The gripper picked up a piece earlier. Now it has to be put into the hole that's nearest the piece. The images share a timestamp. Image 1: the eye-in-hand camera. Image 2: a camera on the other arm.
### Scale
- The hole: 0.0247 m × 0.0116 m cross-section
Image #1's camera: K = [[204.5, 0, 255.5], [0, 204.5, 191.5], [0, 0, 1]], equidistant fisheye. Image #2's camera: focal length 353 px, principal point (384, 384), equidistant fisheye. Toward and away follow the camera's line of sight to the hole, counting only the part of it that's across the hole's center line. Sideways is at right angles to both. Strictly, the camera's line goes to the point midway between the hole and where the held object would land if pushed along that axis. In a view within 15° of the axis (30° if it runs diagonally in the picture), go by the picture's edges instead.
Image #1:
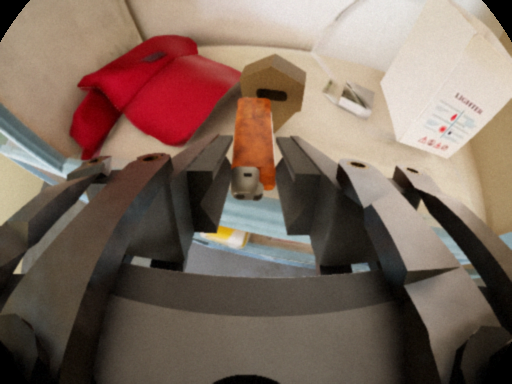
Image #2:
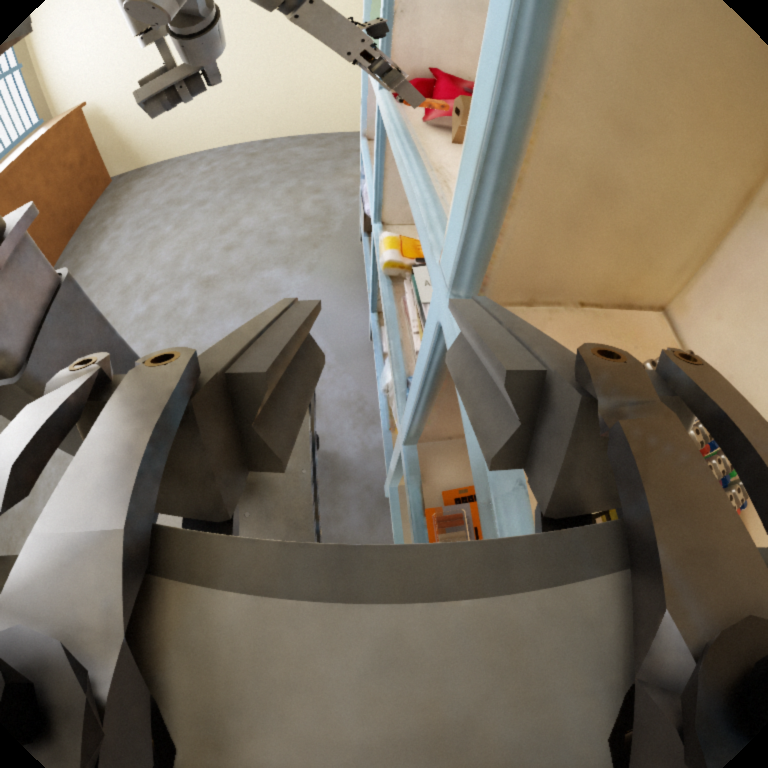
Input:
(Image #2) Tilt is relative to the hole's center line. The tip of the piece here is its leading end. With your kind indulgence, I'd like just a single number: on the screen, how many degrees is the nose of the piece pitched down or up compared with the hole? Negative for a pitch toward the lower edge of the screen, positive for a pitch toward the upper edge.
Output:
-4°
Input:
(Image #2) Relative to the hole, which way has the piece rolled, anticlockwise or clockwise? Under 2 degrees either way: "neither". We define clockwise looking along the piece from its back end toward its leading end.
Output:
Clockwise
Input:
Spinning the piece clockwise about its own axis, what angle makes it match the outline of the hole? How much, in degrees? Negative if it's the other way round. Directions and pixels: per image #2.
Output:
-5
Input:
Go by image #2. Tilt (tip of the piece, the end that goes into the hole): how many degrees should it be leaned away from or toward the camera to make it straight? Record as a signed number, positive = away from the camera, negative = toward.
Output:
-14°
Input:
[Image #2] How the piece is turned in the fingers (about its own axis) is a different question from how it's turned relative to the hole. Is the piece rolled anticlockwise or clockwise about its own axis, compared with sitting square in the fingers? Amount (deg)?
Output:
1 degree clockwise
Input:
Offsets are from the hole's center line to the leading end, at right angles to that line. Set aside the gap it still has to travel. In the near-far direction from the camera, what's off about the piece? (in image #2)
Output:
It's too far from the camera.
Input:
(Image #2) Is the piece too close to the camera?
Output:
No.
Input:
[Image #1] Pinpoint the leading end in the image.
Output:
(254, 102)
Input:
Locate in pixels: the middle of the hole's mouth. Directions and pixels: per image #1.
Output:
(271, 95)
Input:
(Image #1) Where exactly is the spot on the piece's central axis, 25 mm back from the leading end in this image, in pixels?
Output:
(253, 125)
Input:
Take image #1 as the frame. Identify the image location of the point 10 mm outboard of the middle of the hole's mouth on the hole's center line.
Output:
(269, 103)
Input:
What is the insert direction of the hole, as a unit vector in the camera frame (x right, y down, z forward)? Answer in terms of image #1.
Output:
[0.21, -0.92, 0.34]
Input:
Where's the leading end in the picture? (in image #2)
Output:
(445, 105)
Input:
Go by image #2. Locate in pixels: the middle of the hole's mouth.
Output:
(457, 111)
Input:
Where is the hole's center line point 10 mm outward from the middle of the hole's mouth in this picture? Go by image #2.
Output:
(451, 110)
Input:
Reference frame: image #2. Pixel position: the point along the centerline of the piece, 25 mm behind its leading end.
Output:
(431, 103)
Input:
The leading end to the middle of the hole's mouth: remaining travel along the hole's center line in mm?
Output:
16 mm
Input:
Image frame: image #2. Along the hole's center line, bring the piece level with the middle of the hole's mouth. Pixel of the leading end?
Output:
(456, 106)
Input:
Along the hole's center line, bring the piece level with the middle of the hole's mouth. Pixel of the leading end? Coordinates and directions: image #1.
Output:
(258, 89)
